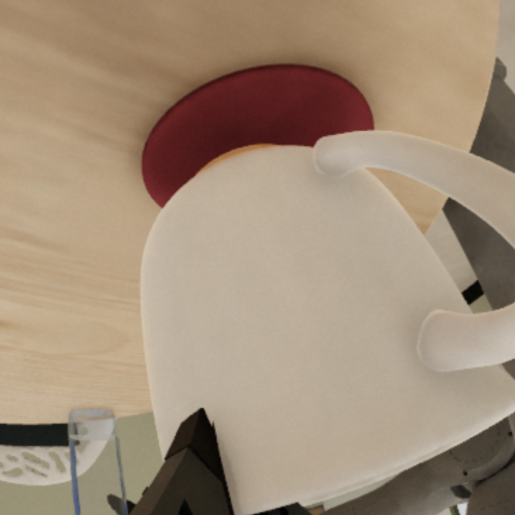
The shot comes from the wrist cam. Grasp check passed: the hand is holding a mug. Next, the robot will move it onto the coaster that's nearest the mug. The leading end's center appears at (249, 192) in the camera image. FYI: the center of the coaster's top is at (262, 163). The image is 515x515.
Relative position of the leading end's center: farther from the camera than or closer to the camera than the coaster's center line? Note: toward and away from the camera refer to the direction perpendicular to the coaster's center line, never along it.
Closer

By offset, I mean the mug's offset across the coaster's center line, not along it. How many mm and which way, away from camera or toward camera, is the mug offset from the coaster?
8.1 mm toward the camera.

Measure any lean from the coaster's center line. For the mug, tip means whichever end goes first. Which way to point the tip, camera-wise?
Toward the camera.

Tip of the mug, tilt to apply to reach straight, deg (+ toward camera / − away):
4°

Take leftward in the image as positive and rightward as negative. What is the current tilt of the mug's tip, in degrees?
4°
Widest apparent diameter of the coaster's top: 239 px
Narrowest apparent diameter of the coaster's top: 151 px
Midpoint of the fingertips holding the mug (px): (192, 402)
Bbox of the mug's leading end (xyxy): [183, 142, 311, 233]
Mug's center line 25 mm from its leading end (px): (269, 247)
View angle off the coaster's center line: 52°
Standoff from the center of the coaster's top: 17.0 mm
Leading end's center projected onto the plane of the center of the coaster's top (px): (239, 156)
